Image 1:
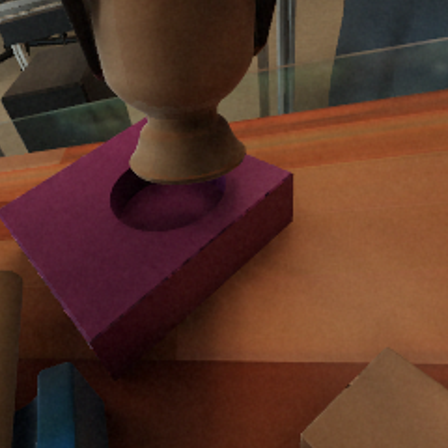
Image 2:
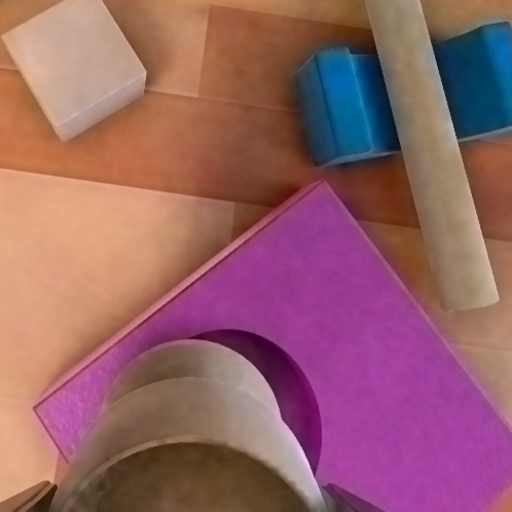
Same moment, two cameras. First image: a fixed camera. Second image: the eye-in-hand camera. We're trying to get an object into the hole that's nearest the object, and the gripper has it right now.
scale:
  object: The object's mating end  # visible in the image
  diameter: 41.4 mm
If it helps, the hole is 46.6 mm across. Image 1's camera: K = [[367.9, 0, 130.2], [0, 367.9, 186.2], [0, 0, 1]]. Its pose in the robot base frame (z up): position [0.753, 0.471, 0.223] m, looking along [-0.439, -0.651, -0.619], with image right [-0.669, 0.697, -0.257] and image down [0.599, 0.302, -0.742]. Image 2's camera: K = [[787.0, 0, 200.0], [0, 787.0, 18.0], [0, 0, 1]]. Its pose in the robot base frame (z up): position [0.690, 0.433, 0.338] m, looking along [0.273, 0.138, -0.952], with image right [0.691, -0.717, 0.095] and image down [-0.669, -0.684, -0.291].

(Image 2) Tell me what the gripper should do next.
Tilt the object's back end 5° to the right and 12° toward the top of the picture, pivoting on its leading end. Move the object 10 mm to the right and 3 mm toward the bottom of the picture. Then guide it straight in.
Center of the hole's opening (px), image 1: x=165, y=187
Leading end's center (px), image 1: x=186, y=159
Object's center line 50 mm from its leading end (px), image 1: x=170, y=8
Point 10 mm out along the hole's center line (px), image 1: x=160, y=168
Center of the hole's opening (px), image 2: x=227, y=432
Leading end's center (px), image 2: x=189, y=430
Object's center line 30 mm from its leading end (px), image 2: x=188, y=501
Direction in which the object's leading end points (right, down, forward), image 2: [-0.01, 0.08, 1.00]
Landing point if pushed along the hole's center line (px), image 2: x=185, y=418
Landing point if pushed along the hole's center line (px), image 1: x=192, y=187
